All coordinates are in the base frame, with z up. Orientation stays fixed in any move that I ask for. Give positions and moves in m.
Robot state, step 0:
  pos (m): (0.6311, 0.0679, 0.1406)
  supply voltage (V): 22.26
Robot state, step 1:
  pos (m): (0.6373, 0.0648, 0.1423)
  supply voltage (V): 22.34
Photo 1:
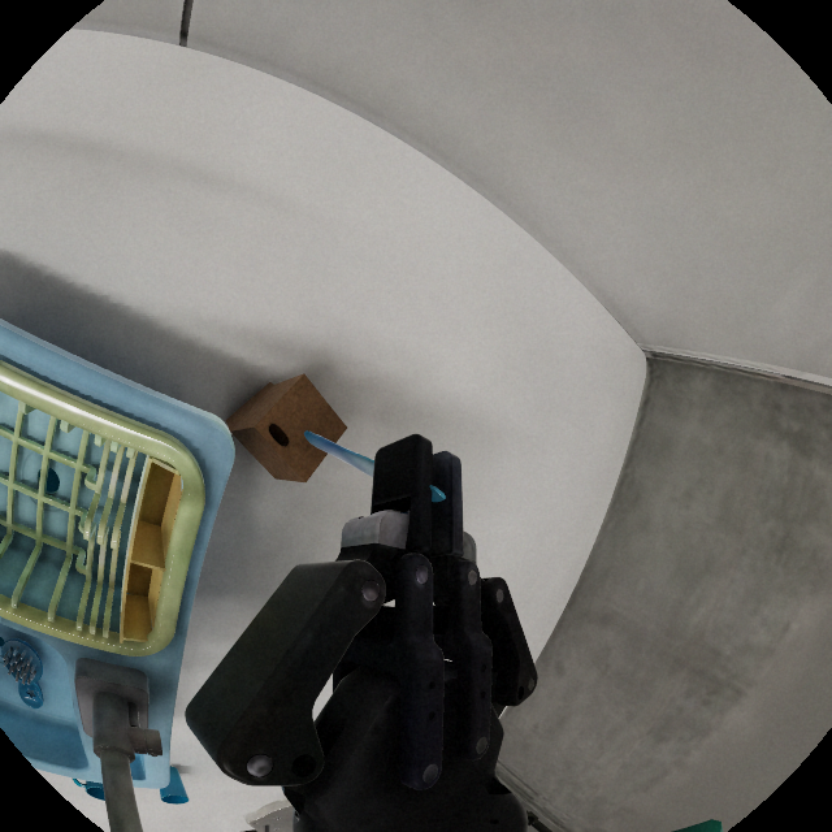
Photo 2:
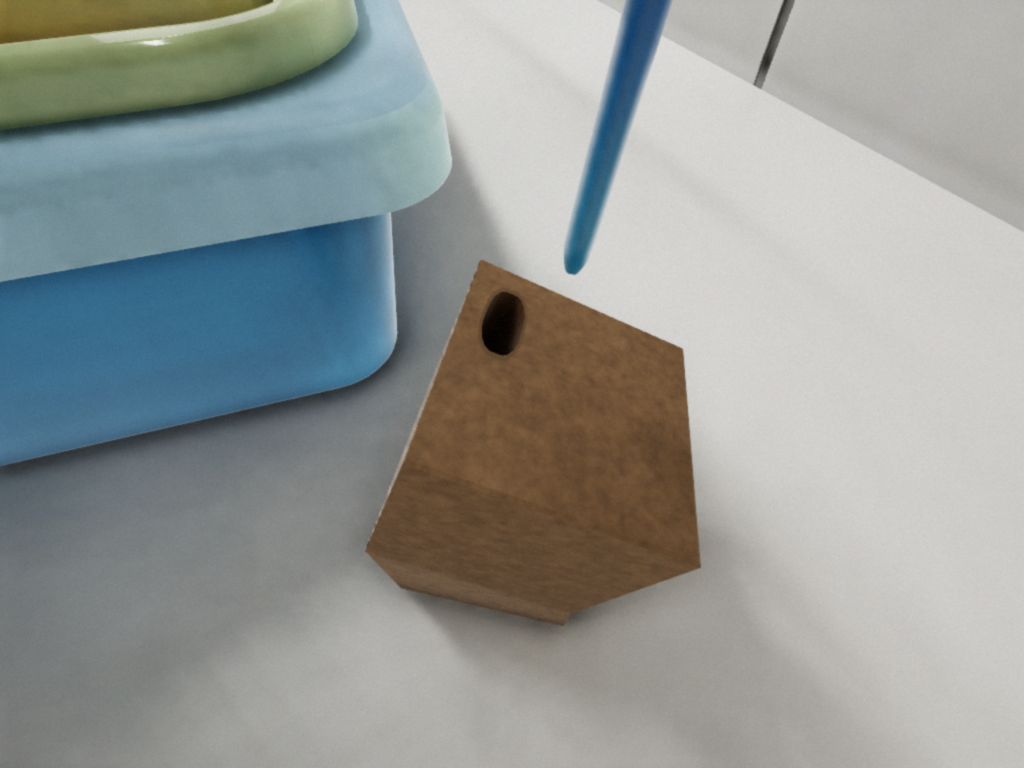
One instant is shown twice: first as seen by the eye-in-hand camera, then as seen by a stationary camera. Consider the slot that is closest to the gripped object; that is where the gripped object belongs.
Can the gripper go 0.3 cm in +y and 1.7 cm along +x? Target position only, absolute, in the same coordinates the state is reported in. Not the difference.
(0.6543, 0.0678, 0.1423)
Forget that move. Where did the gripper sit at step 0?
(0.6311, 0.0679, 0.1406)
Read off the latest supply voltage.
22.34 V
